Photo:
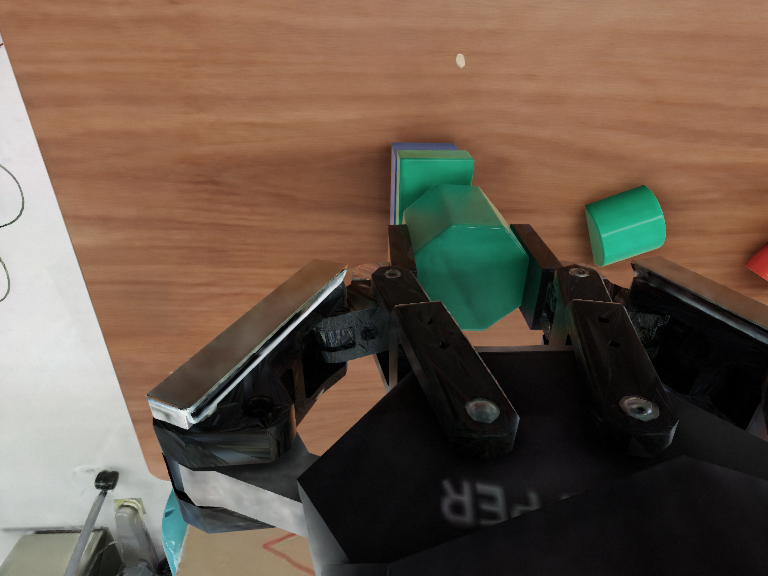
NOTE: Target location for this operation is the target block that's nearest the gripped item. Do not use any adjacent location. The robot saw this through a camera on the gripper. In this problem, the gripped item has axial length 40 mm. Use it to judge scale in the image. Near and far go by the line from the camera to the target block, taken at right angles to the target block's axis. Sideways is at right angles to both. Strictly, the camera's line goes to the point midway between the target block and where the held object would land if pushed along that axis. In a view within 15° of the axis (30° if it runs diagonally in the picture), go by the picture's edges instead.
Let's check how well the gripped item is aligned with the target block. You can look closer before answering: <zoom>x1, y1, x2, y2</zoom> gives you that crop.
<zoom>330, 80, 630, 380</zoom>
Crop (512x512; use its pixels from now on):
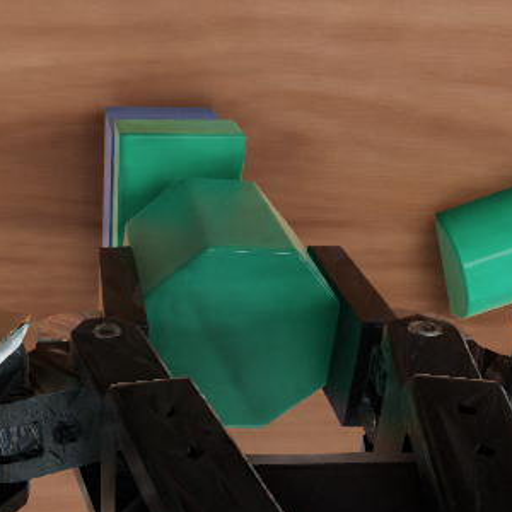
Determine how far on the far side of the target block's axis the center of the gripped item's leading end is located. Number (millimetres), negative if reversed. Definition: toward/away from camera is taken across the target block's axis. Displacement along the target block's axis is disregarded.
-0.5
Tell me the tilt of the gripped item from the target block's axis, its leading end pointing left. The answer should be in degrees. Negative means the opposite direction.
-1
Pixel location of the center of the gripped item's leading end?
(205, 259)
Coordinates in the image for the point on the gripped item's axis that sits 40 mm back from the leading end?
(236, 344)
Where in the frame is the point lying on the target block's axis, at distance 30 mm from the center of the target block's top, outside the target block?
(193, 320)
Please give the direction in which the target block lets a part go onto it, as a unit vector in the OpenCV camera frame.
[-0.04, -0.49, 0.87]
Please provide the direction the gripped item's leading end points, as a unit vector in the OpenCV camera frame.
[-0.02, -0.50, 0.87]
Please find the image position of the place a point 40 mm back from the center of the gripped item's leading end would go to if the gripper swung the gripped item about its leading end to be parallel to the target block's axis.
(239, 343)
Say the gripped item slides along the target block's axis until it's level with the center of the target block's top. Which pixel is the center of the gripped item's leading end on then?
(201, 250)
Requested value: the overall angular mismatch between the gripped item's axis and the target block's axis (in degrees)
1 deg
